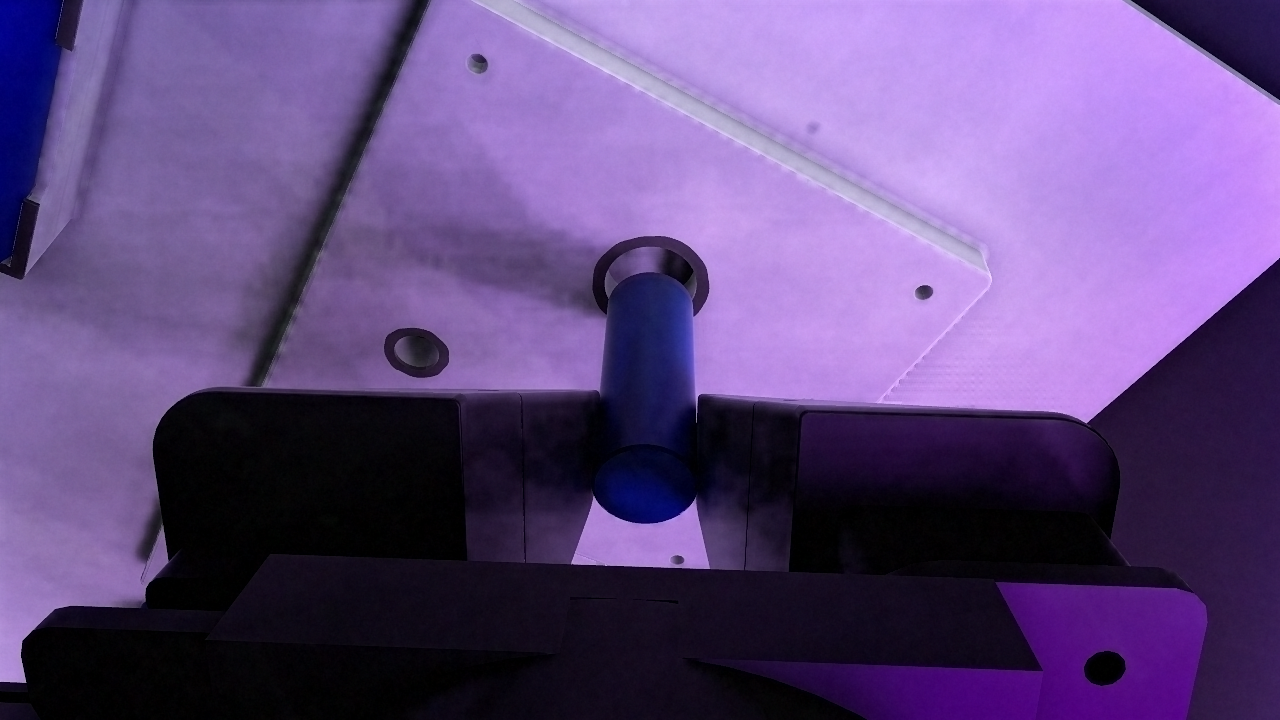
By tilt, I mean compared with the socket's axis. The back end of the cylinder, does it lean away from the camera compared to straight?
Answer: No
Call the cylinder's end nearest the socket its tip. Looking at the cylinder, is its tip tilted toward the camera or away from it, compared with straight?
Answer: away
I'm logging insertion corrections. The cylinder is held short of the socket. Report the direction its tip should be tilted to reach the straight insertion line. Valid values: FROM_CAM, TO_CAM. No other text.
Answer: TO_CAM
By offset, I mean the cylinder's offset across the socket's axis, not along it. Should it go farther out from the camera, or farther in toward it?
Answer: Farther in toward the camera, 2.8 mm.
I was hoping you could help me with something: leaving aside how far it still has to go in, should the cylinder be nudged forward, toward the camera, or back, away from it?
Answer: forward
